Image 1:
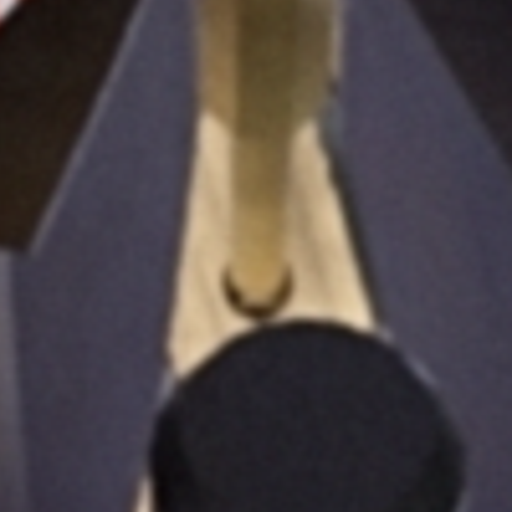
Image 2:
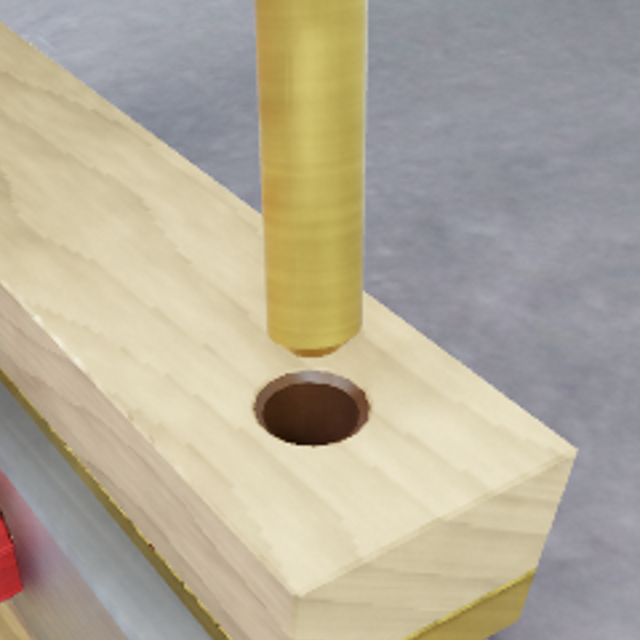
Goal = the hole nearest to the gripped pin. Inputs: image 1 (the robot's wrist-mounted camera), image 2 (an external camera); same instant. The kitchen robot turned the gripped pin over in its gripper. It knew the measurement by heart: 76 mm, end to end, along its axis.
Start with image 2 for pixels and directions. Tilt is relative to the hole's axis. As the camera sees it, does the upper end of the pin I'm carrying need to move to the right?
Yes
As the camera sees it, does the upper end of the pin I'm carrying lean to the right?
No
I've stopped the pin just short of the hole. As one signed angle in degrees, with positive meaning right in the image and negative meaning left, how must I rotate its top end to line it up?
5°
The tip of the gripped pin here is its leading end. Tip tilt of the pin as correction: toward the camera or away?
As correction, the tip should be tilted 13° away from the camera.
